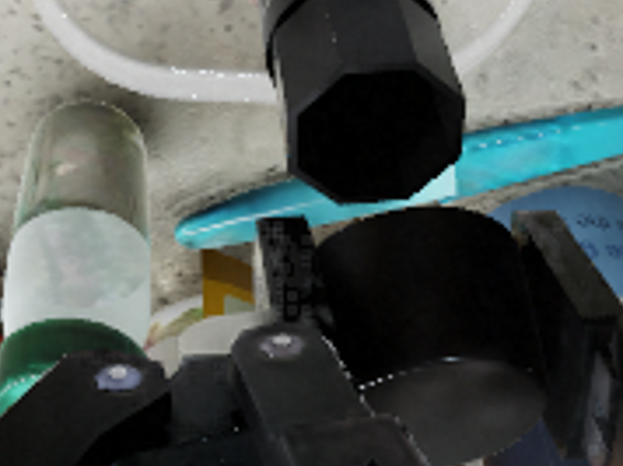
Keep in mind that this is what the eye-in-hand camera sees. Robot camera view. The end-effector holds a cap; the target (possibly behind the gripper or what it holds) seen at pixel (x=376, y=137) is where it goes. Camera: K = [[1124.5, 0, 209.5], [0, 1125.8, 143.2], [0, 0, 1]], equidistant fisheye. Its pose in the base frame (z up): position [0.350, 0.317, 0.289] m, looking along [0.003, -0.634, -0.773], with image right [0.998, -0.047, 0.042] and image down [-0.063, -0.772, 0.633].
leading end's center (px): [407, 275]
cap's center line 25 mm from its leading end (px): [431, 421]
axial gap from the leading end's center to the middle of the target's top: 14.7 mm
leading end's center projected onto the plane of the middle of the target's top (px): [392, 209]
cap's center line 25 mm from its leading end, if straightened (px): [437, 407]
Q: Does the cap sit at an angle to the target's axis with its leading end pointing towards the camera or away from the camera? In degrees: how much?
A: towards, 7°
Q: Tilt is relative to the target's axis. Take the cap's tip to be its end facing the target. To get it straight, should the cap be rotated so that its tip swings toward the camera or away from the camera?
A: Away from the camera
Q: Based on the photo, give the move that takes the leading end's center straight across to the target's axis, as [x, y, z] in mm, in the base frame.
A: [-3.3, 15.2, 0.0]
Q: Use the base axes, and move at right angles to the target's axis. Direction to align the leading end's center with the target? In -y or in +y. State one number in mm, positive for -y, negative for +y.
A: -15.2
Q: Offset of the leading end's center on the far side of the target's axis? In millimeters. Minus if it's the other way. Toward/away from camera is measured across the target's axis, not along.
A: 15.5
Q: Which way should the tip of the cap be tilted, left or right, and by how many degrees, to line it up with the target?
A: Left, 3 degrees
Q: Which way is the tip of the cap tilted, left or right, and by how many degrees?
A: Right, 3 degrees
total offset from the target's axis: 15.6 mm
